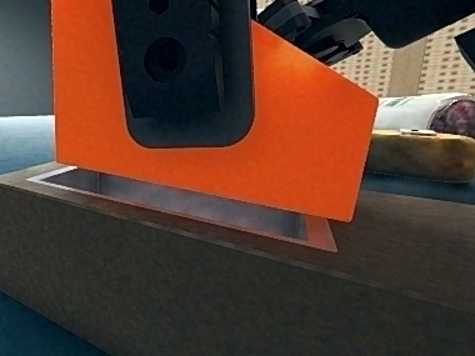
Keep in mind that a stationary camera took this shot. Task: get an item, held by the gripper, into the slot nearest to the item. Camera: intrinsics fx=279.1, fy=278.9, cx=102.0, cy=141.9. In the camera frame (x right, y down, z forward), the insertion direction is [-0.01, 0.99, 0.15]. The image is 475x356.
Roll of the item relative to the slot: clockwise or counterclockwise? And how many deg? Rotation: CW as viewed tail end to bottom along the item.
3° counterclockwise
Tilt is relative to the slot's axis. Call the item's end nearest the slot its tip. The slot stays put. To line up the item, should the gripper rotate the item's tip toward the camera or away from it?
Rotate the tip 4° toward the camera.
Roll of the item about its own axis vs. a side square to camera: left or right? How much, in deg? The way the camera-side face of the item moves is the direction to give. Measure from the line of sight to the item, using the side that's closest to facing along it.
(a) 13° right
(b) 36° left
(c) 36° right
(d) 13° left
d
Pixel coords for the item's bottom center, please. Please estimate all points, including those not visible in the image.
[183, 167]
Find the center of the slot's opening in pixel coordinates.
[162, 185]
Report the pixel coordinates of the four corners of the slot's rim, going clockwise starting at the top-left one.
[37, 180], [97, 161], [301, 192], [308, 241]
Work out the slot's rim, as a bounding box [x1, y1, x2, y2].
[37, 161, 308, 241]
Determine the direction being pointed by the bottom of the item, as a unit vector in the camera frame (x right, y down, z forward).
[-0.01, 0.97, 0.23]
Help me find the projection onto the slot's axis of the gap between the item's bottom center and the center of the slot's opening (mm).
5
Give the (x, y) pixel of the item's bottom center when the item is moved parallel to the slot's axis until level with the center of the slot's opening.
[182, 188]
